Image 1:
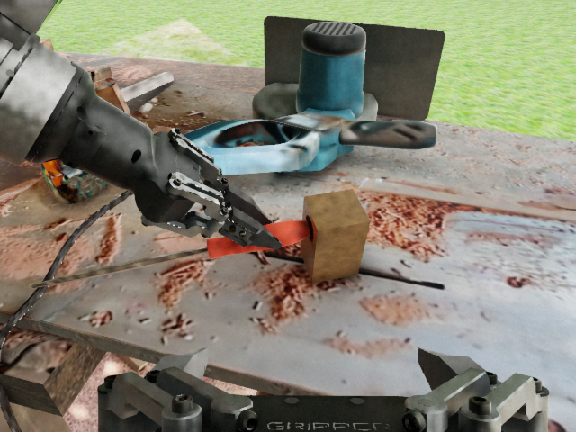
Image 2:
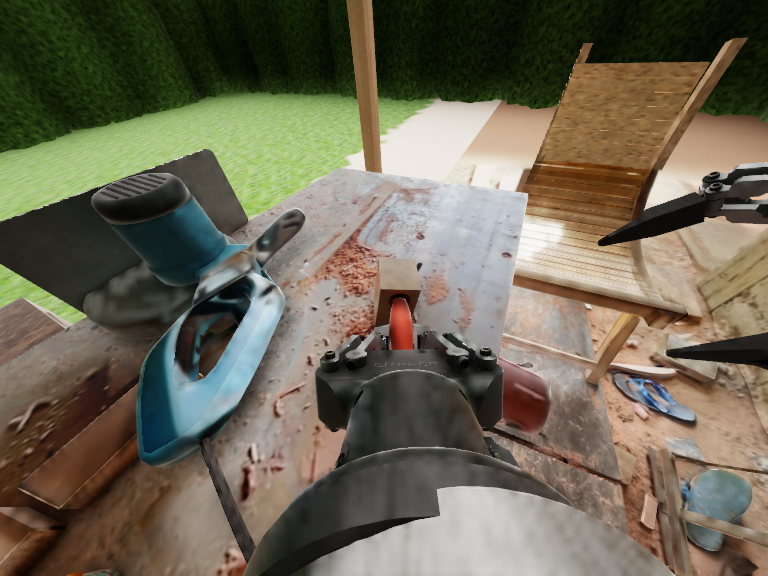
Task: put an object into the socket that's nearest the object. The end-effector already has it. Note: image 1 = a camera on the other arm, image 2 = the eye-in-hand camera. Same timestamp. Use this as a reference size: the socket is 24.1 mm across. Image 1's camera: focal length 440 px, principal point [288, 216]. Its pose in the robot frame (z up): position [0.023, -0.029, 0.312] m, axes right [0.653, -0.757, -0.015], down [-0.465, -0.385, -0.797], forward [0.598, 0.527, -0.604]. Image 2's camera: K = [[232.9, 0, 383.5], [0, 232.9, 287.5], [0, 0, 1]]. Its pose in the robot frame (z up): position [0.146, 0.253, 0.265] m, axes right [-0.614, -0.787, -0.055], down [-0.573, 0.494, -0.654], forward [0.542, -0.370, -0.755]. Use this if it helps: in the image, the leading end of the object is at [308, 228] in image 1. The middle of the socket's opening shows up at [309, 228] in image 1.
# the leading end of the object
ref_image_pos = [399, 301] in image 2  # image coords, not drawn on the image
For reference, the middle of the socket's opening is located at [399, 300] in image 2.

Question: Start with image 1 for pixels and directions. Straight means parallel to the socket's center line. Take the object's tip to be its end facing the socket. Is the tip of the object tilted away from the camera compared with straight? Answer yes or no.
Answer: no
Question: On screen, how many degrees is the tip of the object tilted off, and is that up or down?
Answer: 2°, up
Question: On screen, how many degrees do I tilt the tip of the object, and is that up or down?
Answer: 2°, down
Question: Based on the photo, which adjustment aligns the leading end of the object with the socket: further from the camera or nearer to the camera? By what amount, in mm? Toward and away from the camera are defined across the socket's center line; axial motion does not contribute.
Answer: further, 0.3 mm
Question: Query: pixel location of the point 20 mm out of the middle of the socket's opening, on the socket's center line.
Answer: [287, 232]
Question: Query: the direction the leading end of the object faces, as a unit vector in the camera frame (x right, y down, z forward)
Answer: [0.98, -0.20, 0.09]
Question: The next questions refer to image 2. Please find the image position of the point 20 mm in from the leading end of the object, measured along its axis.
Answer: [400, 318]
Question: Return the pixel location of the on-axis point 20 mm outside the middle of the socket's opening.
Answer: [401, 316]
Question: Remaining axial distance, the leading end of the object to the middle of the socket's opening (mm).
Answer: 1.2 mm
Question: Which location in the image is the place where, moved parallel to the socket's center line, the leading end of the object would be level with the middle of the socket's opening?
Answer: [399, 300]
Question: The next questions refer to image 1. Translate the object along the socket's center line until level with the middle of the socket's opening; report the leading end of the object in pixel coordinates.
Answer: [309, 228]
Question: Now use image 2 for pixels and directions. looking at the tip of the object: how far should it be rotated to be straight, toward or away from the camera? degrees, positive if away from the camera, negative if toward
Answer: +5°
